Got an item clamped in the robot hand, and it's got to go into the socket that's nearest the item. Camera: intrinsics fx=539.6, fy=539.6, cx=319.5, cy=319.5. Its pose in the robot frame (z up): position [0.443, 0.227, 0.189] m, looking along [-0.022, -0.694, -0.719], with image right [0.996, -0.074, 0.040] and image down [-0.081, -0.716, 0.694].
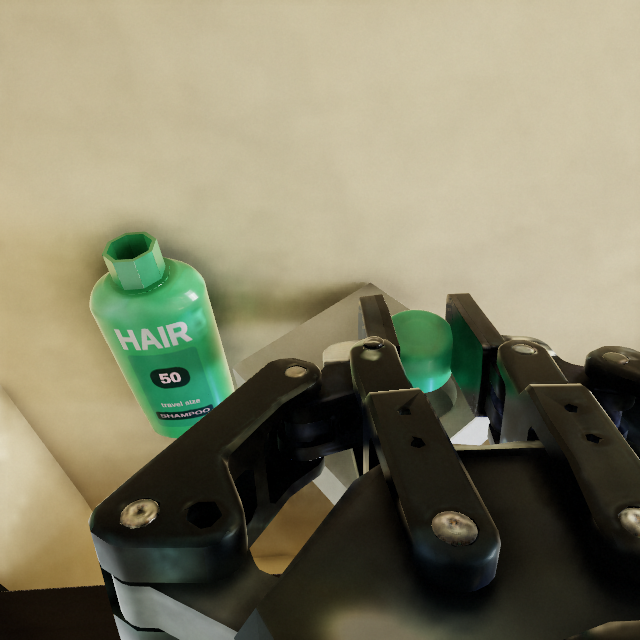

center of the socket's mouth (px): [418, 390]
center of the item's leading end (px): [414, 365]
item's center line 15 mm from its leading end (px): [416, 332]
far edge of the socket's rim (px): [420, 362]
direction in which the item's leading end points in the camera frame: [0.07, 0.73, 0.68]
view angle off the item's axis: 42°
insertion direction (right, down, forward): [0.07, 0.72, 0.69]

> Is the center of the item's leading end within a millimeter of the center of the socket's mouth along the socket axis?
no
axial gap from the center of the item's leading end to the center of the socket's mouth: 6.9 mm
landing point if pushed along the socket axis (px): [413, 379]
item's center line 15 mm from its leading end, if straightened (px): [416, 333]

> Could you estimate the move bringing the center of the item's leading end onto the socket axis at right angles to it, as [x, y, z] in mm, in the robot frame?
[0.9, 0.0, 4.6]

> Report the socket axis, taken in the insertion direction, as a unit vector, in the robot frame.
[0.00, -1.00, 0.00]

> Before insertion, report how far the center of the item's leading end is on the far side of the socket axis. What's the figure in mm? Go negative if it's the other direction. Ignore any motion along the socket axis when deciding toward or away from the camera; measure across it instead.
4.3

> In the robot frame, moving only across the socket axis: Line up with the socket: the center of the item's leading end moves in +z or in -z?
+z

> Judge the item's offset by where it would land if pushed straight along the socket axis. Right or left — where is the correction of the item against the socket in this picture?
Right

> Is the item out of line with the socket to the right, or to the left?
left
